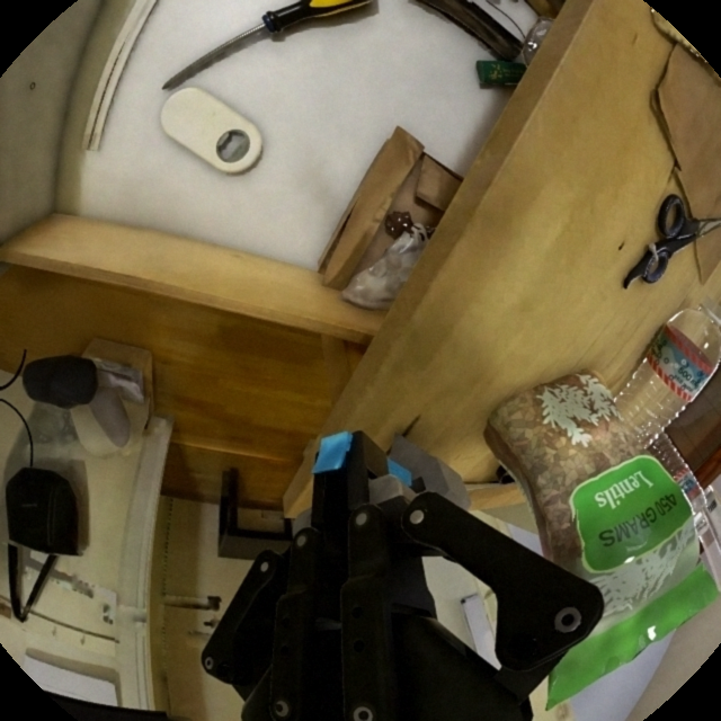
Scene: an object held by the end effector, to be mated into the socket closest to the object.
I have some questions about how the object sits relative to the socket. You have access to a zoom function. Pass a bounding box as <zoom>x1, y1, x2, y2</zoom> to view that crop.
<zoom>360, 440, 480, 560</zoom>
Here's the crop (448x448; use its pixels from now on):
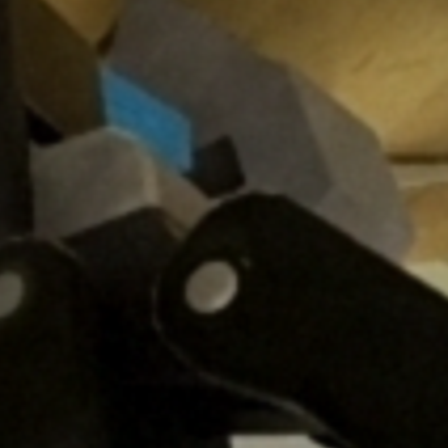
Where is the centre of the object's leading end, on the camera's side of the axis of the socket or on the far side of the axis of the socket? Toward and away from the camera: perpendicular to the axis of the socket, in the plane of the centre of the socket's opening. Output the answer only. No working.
far side
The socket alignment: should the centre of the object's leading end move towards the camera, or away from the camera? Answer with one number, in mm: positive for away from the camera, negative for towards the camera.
-3
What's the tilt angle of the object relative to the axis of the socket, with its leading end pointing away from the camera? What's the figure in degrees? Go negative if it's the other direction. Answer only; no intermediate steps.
0.5
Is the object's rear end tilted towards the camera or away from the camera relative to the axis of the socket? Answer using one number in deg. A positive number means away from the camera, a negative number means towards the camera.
-0.5
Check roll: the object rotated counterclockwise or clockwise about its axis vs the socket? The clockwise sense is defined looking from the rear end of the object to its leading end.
clockwise
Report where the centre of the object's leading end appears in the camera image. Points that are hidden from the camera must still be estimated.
(150, 154)
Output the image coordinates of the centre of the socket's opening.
(197, 178)
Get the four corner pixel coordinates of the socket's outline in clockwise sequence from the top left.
(150, 172), (229, 132), (247, 184), (165, 223)
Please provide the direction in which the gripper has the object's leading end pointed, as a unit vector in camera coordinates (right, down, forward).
[0.56, 0.54, 0.62]
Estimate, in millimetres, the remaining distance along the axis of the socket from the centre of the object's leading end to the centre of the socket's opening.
10 mm
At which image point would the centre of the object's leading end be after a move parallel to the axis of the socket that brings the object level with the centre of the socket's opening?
(182, 171)
